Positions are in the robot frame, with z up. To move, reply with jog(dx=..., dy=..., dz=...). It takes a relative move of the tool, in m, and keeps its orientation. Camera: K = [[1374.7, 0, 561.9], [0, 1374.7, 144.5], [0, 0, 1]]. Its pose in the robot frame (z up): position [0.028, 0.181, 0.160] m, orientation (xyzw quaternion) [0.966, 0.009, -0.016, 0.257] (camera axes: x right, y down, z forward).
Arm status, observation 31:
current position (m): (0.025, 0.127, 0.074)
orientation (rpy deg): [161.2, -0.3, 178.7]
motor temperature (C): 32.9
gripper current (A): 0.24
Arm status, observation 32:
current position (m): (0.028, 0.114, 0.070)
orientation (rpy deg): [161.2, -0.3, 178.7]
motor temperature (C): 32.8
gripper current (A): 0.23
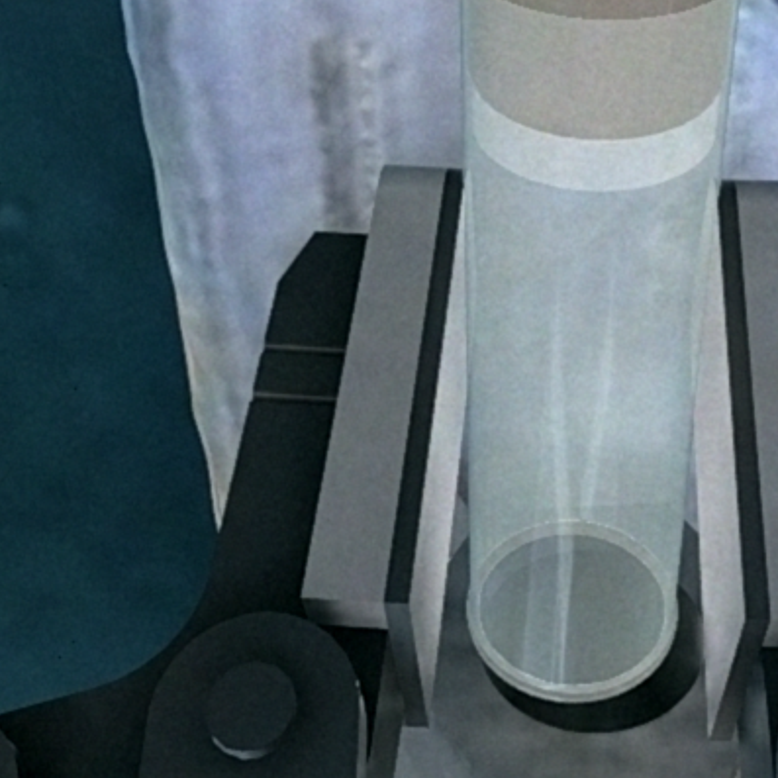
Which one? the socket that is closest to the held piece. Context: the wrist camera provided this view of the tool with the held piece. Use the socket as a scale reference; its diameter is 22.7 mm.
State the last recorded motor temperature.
32.8 C
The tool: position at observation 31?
(0.025, 0.127, 0.074)
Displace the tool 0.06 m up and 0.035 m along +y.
jog(dx=0.000, dy=0.035, dz=0.060)
